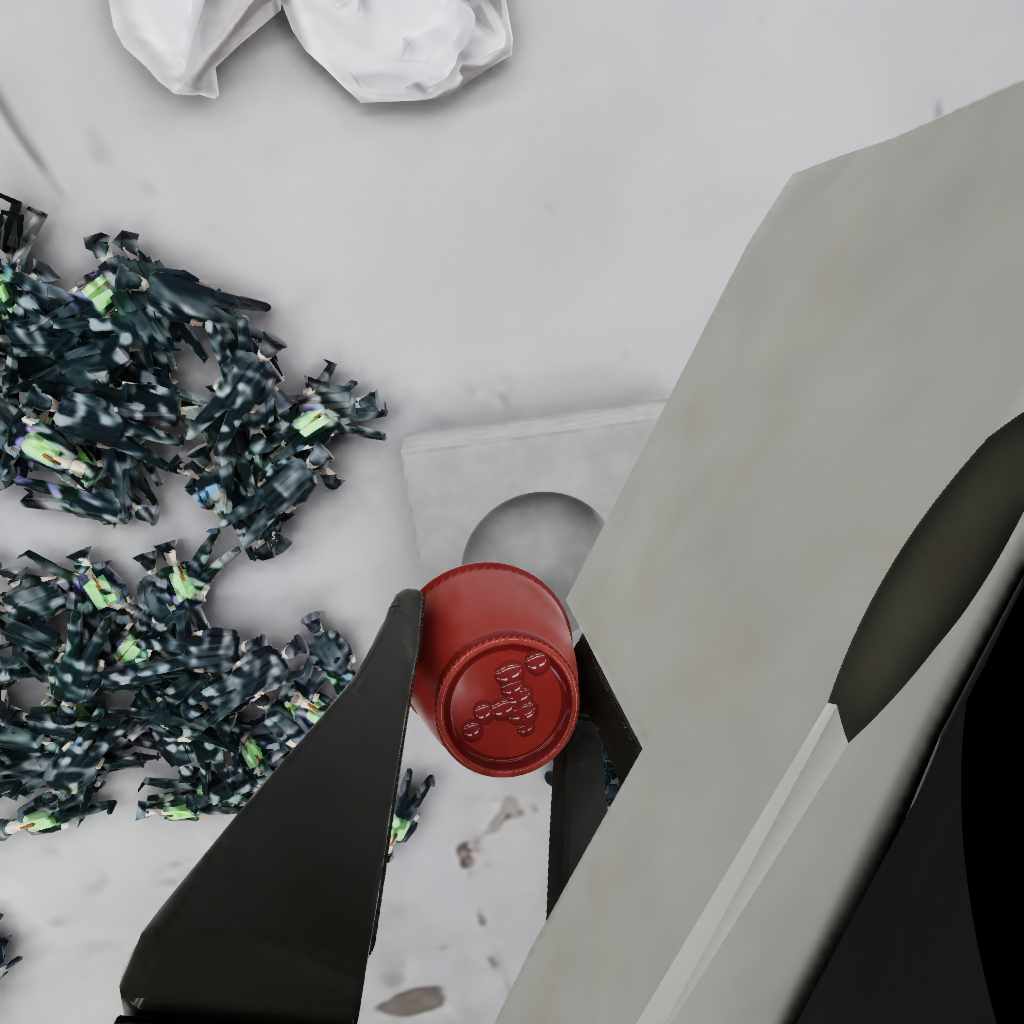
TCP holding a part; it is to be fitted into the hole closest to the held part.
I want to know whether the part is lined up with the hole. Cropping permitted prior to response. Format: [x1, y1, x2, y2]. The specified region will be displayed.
[290, 430, 760, 900]
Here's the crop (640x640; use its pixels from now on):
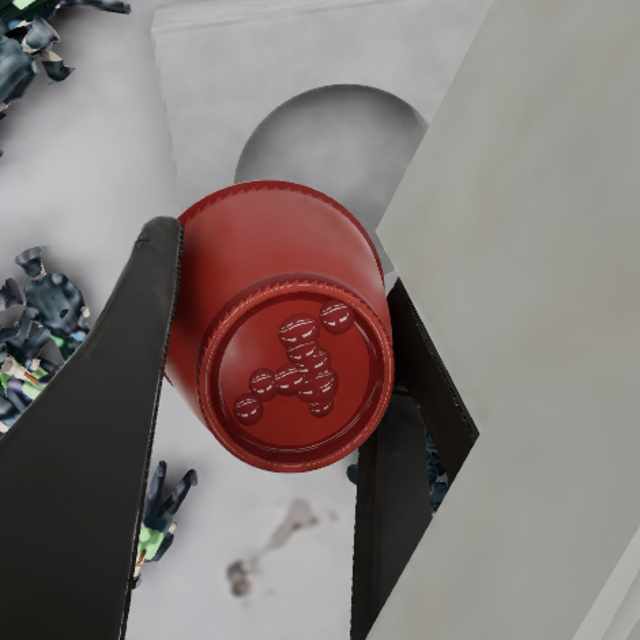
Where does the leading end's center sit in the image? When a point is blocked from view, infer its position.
(264, 299)
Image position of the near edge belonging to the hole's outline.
(312, 89)
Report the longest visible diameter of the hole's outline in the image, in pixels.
216 px
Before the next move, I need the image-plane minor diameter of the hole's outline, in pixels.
199 px
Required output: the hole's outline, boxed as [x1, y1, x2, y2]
[233, 84, 446, 287]
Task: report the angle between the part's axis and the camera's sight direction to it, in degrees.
19.2°
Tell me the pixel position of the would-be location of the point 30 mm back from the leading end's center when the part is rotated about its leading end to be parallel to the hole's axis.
(283, 412)
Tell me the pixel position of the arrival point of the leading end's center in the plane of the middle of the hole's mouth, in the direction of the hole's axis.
(250, 216)
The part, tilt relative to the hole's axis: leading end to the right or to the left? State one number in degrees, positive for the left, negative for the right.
5.8
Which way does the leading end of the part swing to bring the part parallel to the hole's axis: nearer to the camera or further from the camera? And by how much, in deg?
nearer, 8.8°
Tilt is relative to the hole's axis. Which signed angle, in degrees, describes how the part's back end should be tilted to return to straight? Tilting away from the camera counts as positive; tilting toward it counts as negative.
+8.8°
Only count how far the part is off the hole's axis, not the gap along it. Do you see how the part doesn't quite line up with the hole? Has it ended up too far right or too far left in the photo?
It's ended up too far left.
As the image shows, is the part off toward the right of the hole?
No
